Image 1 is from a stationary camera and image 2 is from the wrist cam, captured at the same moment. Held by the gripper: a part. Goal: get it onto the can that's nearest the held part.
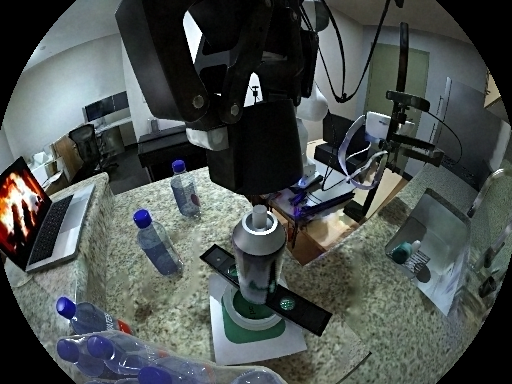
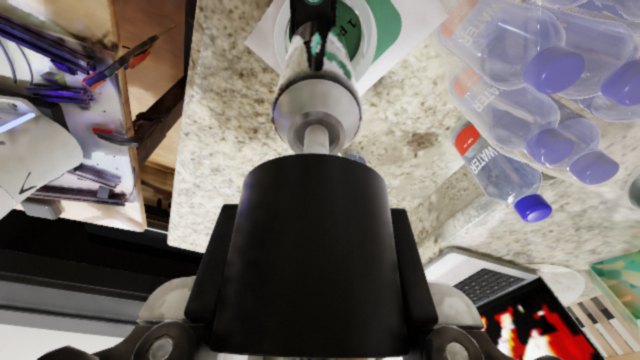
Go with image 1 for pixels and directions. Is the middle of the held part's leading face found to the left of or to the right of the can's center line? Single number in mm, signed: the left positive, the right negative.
-4

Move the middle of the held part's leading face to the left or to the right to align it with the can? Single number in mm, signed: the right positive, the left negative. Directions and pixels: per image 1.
-4

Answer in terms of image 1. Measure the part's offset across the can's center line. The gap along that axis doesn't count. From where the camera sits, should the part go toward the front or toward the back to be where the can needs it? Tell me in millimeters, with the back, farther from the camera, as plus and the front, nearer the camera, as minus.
+2 mm

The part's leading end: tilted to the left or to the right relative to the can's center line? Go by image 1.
Right

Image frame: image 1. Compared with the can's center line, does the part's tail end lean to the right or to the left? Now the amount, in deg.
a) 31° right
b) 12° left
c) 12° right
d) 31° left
b

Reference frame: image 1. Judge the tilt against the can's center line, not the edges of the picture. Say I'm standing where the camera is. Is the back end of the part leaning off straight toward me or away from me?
Away

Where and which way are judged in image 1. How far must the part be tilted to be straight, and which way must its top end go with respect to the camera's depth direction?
10 degrees, top end toward the camera
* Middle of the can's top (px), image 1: [259, 208]
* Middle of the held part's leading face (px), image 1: [265, 176]
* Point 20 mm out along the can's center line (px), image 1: [260, 188]
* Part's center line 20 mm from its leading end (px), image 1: [259, 148]
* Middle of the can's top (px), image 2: [316, 154]
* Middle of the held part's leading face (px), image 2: [315, 195]
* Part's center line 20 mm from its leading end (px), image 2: [313, 250]
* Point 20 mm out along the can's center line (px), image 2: [315, 183]
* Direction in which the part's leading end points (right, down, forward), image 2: [0.02, -0.85, 0.53]
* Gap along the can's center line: 31 mm
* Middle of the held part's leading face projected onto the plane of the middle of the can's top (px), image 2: [316, 146]
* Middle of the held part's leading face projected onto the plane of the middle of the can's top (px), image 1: [264, 211]
